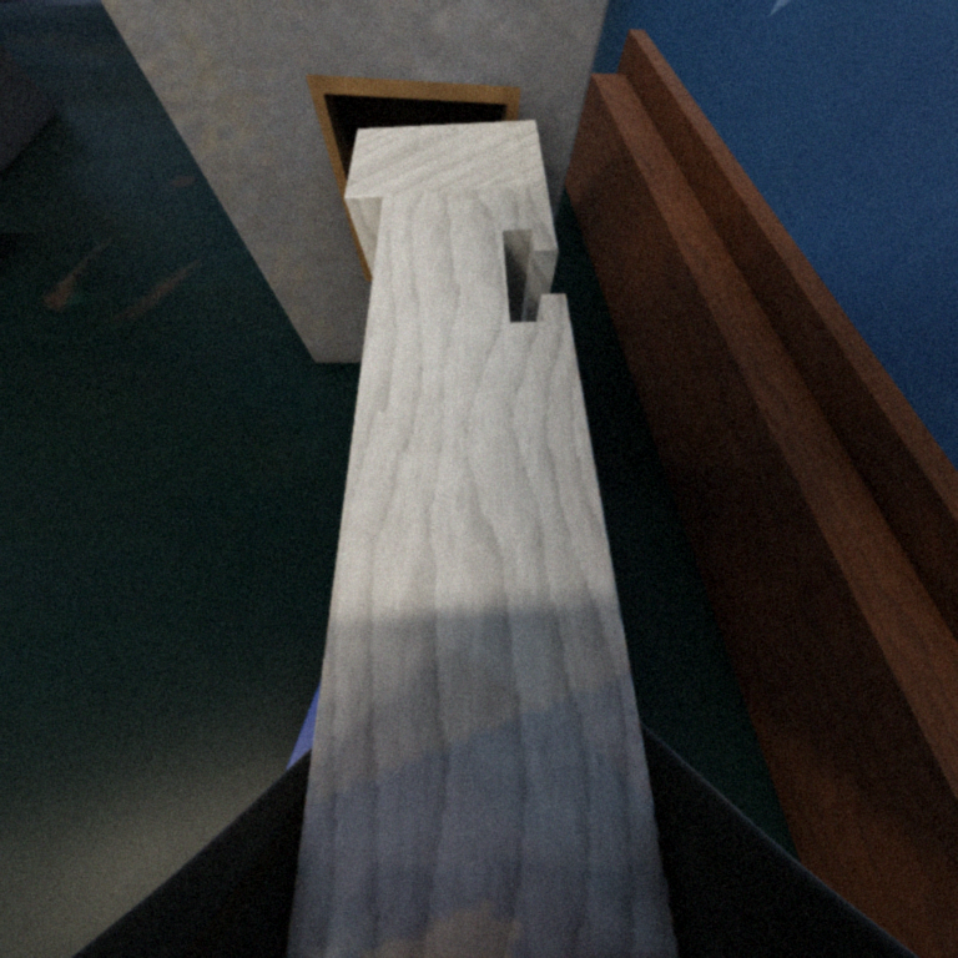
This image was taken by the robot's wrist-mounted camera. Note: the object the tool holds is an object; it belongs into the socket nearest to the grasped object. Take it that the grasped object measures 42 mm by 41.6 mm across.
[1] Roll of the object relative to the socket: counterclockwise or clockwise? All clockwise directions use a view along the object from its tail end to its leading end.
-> Counterclockwise
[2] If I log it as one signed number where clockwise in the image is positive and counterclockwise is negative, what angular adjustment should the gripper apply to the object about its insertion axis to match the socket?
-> 4°
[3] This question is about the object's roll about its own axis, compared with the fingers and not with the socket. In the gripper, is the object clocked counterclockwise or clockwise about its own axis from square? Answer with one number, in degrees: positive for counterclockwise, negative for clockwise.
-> 0
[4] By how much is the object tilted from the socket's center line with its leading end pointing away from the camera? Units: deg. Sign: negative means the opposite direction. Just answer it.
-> -1
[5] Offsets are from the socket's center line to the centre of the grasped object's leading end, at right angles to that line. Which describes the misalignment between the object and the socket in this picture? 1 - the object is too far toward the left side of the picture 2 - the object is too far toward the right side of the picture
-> 2
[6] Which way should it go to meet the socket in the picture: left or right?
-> Left
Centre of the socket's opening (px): (426, 205)
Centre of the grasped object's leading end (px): (454, 223)
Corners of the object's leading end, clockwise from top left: (357, 128), (536, 119), (519, 286), (401, 291)
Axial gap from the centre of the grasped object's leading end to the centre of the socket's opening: 8.1 mm
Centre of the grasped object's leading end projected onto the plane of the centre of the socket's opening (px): (454, 206)
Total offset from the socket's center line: 8.5 mm
